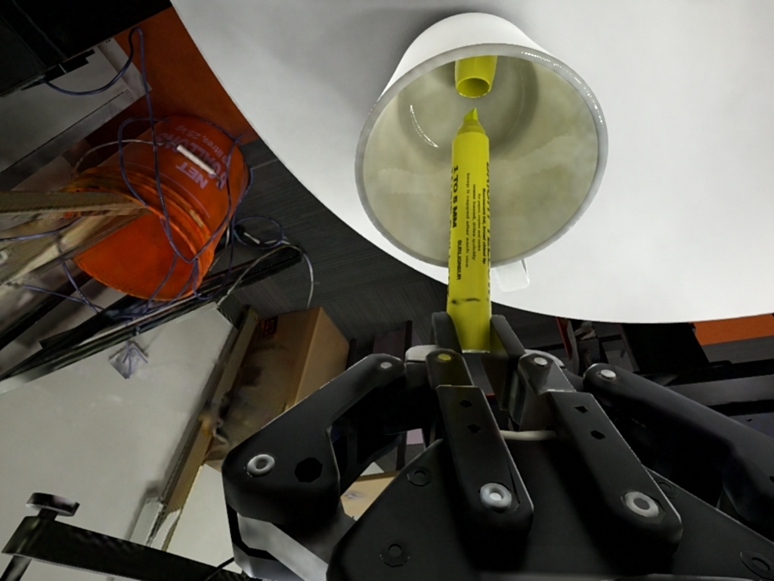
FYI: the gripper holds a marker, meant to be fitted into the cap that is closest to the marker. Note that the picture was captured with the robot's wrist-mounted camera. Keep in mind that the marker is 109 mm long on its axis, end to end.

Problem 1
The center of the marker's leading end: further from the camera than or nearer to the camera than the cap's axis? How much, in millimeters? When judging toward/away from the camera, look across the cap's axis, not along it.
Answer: 2 mm nearer
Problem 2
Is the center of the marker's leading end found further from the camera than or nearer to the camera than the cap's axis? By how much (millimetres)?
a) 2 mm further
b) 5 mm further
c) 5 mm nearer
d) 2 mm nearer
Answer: d
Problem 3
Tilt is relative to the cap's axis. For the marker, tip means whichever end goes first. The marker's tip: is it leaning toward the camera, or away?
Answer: away
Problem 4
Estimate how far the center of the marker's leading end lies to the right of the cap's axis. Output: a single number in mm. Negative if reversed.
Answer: 0
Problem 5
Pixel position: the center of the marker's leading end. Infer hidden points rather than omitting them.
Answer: (471, 109)
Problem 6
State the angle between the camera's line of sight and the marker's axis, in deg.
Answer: 55
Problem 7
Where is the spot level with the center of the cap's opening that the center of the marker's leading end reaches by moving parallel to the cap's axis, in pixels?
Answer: (474, 85)
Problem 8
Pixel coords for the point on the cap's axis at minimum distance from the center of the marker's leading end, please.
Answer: (470, 111)
